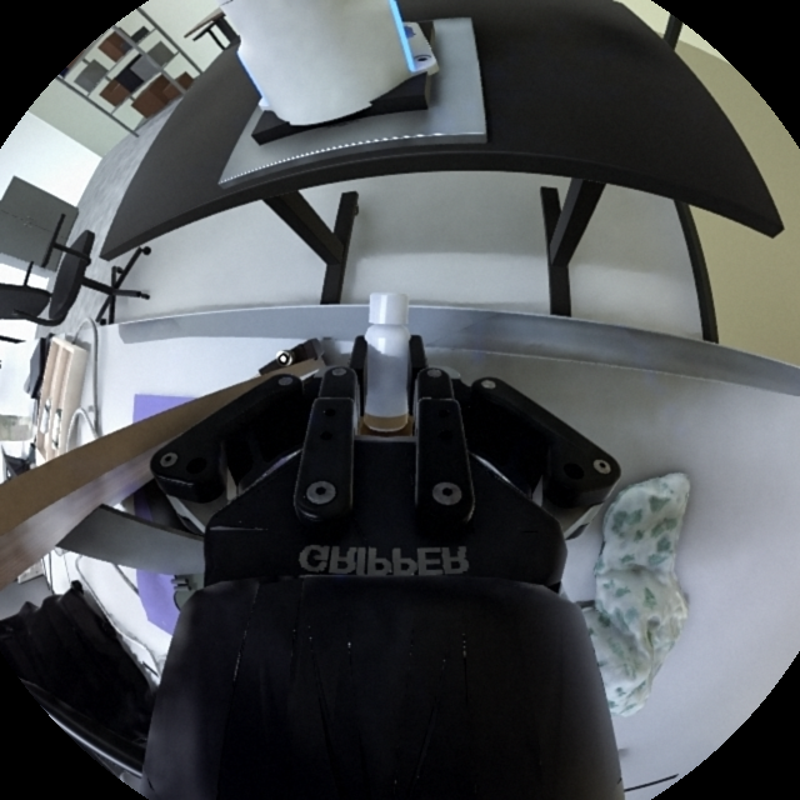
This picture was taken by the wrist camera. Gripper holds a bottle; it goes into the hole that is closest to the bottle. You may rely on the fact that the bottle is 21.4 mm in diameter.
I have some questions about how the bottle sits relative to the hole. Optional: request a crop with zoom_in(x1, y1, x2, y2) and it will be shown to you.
zoom_in(280, 270, 500, 490)
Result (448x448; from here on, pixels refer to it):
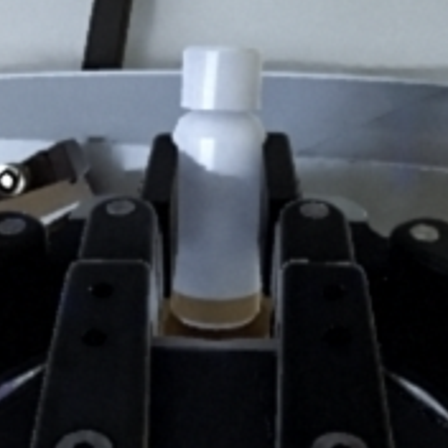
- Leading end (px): x=214, y=314
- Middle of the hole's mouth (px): x=216, y=323
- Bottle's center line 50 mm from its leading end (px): x=221, y=105
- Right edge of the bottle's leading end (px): x=257, y=314
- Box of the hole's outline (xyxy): [162, 294, 271, 357]
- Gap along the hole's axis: 2 mm
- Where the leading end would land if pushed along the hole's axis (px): x=215, y=322

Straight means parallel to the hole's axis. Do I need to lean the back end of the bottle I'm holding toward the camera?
Yes.

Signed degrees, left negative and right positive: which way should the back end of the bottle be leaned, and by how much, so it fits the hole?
-7°

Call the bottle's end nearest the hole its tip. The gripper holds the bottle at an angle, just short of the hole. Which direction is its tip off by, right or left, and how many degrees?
Left, 7 degrees

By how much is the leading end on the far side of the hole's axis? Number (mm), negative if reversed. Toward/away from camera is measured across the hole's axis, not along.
1
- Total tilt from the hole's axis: 14 deg
